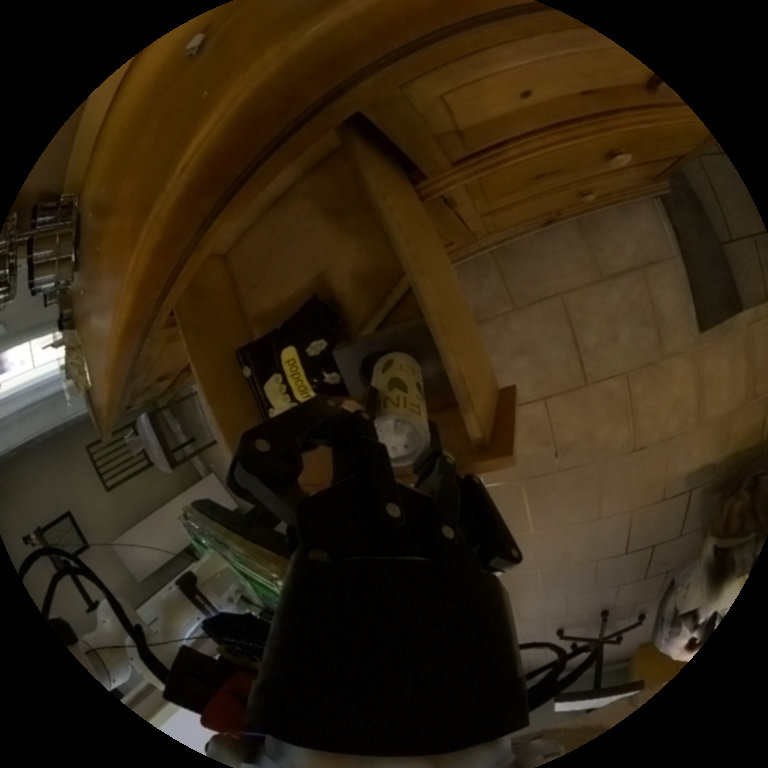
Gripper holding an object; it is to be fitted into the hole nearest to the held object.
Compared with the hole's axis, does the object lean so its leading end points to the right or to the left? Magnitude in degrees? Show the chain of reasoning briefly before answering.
Leading end at (397, 373)
50 mm back along its center line: (396, 404)
If it were straight, that would be at (394, 401)
The difference has a component of 2.3 px to the right
At about 1.43 px/mm, that's 2.3 / 1.43 = 1.6 mm
Its back end leans asin(1.6 / 50) = 2° that way, so its leading end points to the left
Final answer: left, 2°

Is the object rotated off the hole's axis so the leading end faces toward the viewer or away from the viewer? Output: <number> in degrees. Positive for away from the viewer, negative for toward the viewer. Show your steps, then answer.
Leading end at (397, 373)
50 mm back along its center line: (396, 404)
If it were straight, that would be at (394, 401)
The difference has a component of 2.7 px away from the viewer
At about 1.24 px/mm, that's 2.7 / 1.24 = 2.2 mm
Its back end leans asin(2.2 / 50) = 3° that way, so its leading end points toward the viewer
Final answer: -3

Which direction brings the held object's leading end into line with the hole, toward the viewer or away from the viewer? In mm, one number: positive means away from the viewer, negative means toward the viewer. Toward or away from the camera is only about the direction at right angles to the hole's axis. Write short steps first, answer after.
Leading end at (397, 373), hole at (383, 374)
Gap along the axis ≈ 9.6 mm
Pushed straight in, it lands at (397, 368)
Its miss has a component of 7.1 px toward the viewer
Scale that way ≈ 1.03 px/mm
Offset = 7.1 / 1.03 = 6.9 mm
Final answer: 6.9
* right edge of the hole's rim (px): (408, 377)
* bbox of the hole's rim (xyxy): [359, 350, 409, 396]
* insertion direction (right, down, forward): [0.08, -0.43, 0.90]
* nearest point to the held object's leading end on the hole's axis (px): (382, 378)
